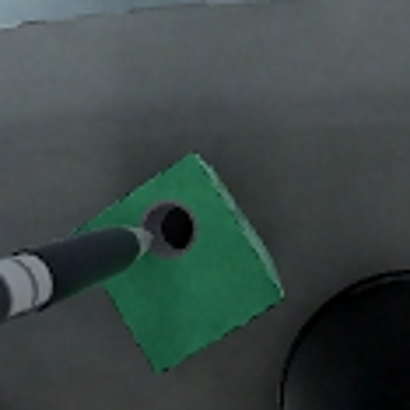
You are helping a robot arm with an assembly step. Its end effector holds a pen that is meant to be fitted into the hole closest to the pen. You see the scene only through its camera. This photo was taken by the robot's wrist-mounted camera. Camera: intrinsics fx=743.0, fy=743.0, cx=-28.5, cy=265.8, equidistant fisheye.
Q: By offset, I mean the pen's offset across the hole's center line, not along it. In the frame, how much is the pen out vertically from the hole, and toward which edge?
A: 1.8 mm, toward the bottom edge
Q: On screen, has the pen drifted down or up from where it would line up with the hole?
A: Down
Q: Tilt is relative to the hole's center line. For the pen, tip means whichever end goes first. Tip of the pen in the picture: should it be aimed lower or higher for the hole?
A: lower
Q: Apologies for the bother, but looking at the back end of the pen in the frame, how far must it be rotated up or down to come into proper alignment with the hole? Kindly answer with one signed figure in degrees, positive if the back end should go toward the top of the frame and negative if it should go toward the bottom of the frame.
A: +7.4°
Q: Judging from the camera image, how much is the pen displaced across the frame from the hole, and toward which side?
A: 4.5 mm toward the left
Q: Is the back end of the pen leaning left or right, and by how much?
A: Left, 14.0°
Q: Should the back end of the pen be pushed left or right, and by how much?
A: Right, 14.0°
